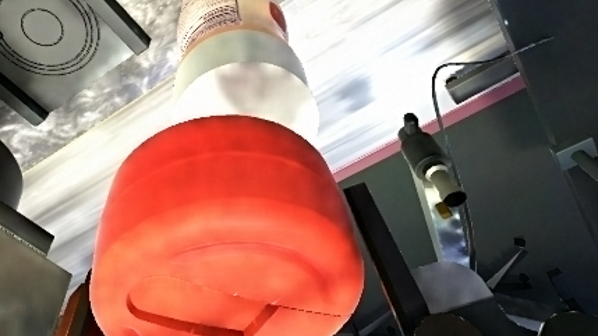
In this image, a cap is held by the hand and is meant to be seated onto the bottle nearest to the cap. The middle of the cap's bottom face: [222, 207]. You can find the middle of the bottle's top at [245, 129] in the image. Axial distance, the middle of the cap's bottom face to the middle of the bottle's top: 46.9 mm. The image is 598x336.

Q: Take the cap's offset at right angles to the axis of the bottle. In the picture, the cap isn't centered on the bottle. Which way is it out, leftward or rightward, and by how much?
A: Leftward, 10.8 mm
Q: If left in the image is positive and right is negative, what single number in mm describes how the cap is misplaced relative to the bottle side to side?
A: +10.8 mm
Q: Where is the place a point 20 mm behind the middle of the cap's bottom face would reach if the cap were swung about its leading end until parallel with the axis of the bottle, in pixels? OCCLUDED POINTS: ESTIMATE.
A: [224, 265]
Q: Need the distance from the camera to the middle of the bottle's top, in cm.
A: 17.2 cm
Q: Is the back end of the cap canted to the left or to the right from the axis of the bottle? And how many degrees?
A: Right, 1.2°
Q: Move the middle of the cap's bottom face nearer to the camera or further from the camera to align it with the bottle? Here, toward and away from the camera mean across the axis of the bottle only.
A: Further
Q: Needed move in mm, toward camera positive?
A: -6.9 mm
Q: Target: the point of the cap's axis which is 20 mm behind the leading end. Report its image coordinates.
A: [225, 265]
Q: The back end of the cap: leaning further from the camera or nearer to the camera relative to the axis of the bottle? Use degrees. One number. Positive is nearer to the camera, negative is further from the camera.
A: 0.0
